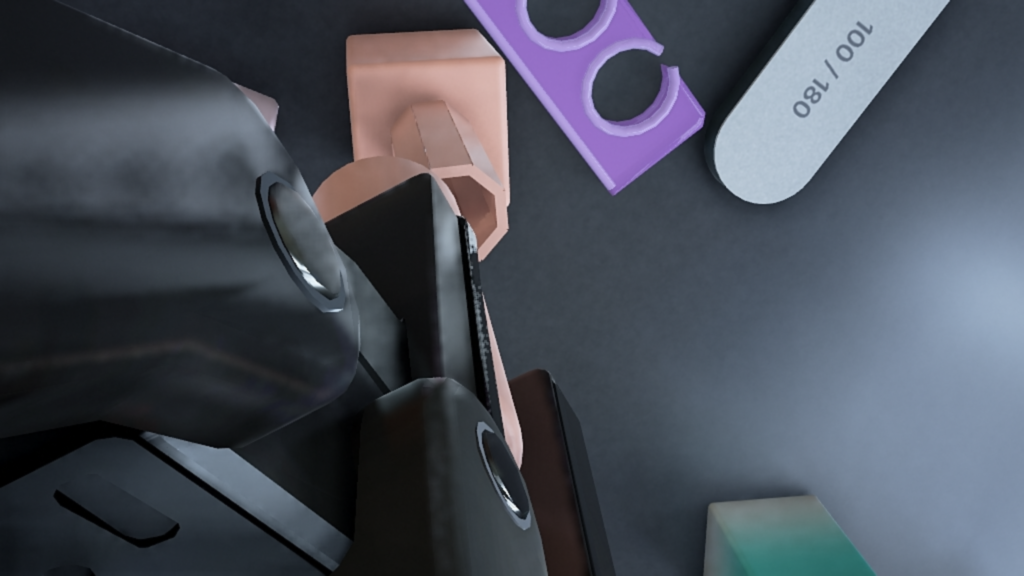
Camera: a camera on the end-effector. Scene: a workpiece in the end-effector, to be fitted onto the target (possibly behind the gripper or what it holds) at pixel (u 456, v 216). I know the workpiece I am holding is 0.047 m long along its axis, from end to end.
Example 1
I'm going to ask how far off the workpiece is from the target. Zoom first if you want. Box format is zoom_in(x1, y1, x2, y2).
zoom_in(190, 0, 660, 470)
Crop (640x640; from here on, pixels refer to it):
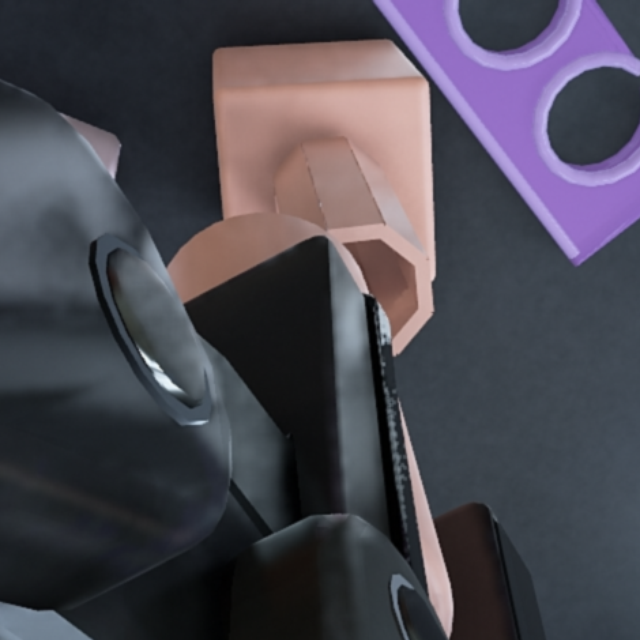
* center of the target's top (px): (363, 294)
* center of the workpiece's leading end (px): (263, 313)
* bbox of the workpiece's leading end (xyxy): [155, 213, 368, 408]
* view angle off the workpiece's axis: 23.1°
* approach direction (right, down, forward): [-0.14, -0.34, 0.93]
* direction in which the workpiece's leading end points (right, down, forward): [-0.16, -0.43, 0.89]
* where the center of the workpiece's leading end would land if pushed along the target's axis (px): (259, 277)
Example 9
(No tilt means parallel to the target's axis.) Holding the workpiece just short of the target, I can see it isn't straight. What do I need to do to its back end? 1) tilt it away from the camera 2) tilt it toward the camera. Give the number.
2
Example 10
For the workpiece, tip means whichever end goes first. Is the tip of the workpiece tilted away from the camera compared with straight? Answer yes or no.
no
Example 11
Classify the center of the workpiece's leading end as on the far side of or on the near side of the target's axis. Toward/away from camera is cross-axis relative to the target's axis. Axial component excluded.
near side
